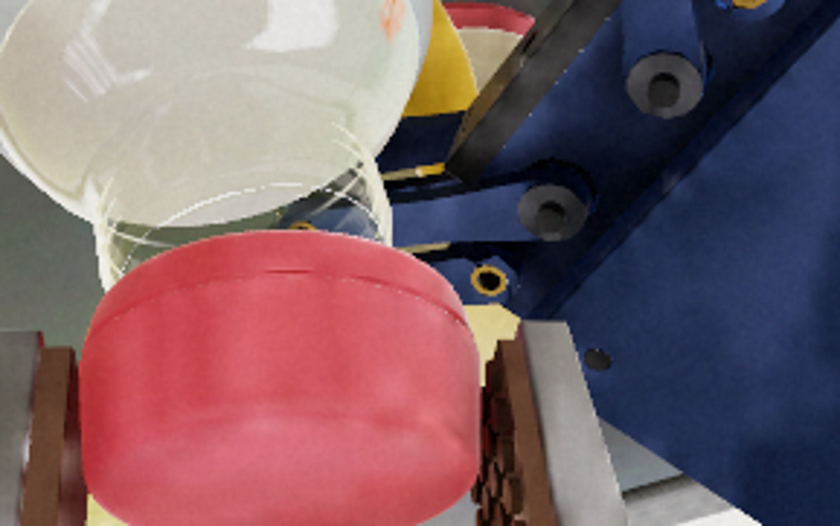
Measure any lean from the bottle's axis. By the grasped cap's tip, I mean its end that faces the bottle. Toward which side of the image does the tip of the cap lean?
Right

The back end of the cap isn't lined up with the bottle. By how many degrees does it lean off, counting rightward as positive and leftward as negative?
-10°

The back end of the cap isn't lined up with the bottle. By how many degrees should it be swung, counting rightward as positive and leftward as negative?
+10°

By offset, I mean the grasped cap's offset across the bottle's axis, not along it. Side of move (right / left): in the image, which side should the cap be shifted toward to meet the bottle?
Left

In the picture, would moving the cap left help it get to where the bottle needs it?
Yes

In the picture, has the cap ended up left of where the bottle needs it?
No

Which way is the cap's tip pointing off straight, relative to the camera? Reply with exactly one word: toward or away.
toward

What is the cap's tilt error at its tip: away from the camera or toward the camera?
The tip is off by 6° toward the camera.
